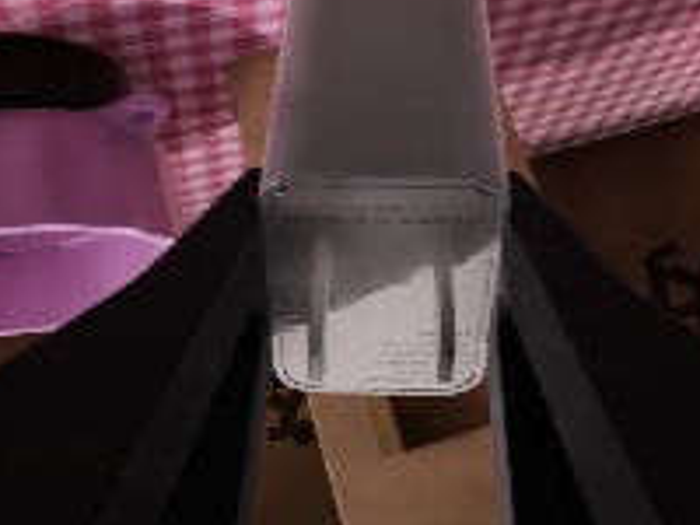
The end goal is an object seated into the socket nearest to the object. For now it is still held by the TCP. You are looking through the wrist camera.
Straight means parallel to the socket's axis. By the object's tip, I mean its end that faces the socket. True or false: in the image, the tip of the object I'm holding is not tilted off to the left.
False
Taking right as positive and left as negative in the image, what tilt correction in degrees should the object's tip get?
11°
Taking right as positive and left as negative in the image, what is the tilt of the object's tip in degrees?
-11°
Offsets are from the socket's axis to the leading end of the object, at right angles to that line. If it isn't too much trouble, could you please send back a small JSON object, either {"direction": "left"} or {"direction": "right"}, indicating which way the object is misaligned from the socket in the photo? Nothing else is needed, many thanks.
{"direction": "left"}
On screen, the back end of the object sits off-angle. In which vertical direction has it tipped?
Up
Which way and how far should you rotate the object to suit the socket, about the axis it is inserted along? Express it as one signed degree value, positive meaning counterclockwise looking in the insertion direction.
+15°
